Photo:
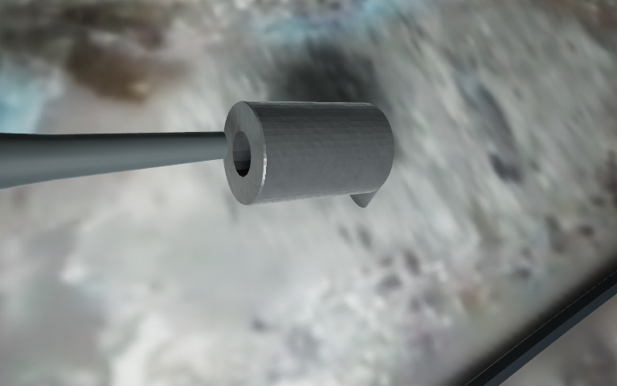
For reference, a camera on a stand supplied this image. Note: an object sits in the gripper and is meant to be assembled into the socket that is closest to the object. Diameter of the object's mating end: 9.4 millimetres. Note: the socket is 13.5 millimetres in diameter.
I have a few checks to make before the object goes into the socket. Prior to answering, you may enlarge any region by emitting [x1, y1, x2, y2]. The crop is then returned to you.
[90, 40, 310, 260]
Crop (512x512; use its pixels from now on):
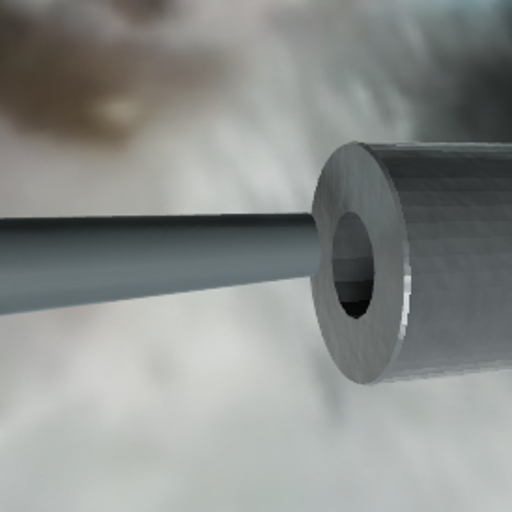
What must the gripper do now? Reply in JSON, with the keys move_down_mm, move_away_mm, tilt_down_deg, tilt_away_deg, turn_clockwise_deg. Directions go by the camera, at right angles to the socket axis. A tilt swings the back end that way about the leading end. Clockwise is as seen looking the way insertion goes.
{"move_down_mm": 2.8, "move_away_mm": 3.2, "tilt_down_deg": -2, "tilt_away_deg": -4, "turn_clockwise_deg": 0}
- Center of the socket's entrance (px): (352, 265)
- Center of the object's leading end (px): (310, 244)
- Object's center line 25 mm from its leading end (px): (88, 260)
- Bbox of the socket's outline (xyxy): [331, 211, 374, 318]
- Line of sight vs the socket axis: 67°
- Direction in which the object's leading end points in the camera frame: [0.89, -0.12, 0.44]
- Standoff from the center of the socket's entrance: 7 mm
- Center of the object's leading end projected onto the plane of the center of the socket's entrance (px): (361, 242)
